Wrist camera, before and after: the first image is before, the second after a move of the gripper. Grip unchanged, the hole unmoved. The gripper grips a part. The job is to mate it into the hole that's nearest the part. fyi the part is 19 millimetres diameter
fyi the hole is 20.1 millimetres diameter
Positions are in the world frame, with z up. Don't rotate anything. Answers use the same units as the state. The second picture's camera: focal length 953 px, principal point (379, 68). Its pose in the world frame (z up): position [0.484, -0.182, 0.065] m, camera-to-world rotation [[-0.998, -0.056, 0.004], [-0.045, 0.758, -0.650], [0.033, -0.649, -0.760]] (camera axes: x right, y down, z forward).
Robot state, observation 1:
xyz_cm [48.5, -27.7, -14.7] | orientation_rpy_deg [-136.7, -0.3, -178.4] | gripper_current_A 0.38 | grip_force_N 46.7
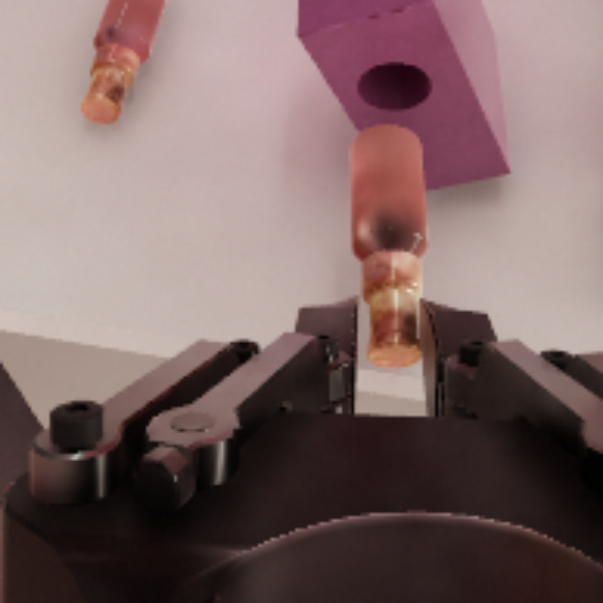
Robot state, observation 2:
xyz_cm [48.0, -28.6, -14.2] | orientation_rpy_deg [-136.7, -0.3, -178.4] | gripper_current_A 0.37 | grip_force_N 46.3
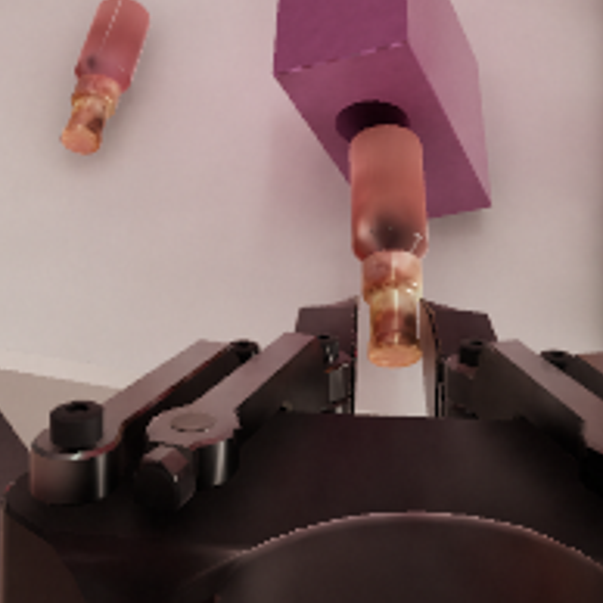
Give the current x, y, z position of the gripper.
[48.0, -28.6, -14.2]

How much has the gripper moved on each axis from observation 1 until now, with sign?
[-0.5, -0.9, 0.5]
